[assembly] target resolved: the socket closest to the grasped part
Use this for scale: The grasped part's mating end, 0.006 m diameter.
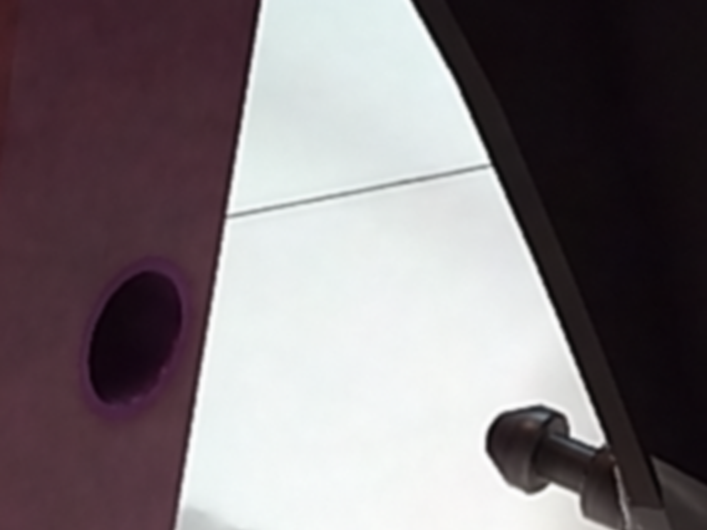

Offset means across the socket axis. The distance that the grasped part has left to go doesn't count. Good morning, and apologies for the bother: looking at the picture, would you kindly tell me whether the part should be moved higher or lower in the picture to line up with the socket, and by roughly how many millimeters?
Lower, by 3.5 mm

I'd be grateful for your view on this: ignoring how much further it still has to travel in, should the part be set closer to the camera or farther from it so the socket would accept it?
closer

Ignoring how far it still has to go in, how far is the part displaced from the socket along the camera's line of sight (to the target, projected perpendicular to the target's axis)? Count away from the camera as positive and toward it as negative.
+2.5 mm

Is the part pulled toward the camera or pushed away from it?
pushed
